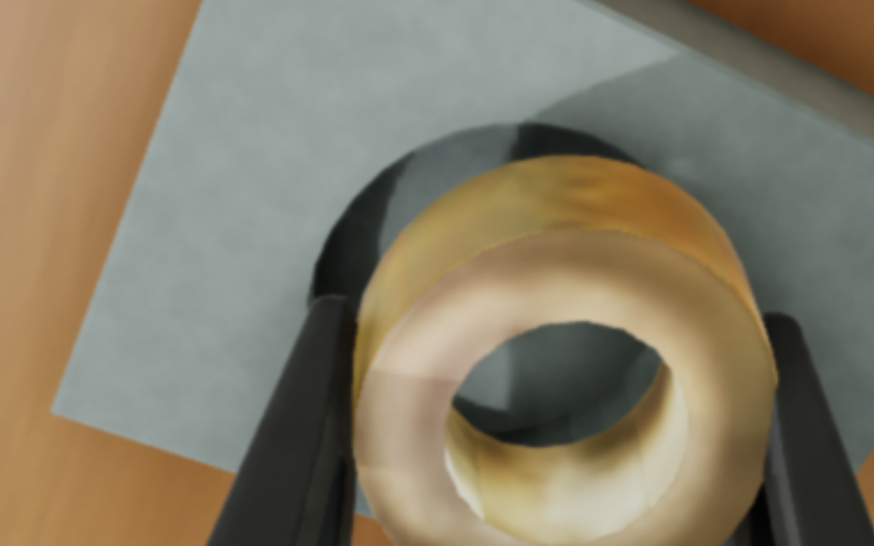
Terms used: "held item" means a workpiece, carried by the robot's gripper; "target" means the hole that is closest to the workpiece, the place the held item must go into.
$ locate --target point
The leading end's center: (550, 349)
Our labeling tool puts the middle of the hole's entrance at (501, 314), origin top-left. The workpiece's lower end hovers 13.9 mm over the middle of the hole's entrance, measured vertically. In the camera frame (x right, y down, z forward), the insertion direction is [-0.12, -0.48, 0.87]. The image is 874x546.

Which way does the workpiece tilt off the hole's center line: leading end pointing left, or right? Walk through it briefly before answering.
Leading end at (550, 349)
10 mm back along its center line: (550, 397)
If it were straight, that would be at (557, 397)
The difference has a component of 7.2 px left
At about 9.71 px/mm, that's 7.2 / 9.71 = 0.7 mm
Its tail end leans asin(0.7 / 10) = 4° that way, so its leading end points right
=> Right
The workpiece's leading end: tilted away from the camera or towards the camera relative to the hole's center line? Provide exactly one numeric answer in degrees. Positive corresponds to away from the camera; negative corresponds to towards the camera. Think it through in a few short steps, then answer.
If it were straight, the workpiece would be seen about 30° from end-on
It's seen about 30° from end-on
Its tail end leans 30 - 30 = 0°
=> 0
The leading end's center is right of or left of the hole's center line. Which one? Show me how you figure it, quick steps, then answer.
Leading end at (550, 349), hole at (501, 314)
Gap along the axis ≈ 13.9 mm
Pushed straight in, it lands at (541, 292)
Its miss has a component of 42.5 px right
Scale that way ≈ 8.36 px/mm
Offset = 42.5 / 8.36 = 5.1 mm
=> Right
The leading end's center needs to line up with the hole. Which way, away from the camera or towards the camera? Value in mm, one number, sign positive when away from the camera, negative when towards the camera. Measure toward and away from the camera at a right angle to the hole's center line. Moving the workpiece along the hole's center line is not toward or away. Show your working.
Leading end at (550, 349), hole at (501, 314)
Gap along the axis ≈ 13.9 mm
Pushed straight in, it lands at (541, 292)
Its miss has a component of 17.2 px towards the camera
Scale that way ≈ 7.39 px/mm
Offset = 17.2 / 7.39 = 2.3 mm
=> 2.3
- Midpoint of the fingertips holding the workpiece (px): (556, 322)
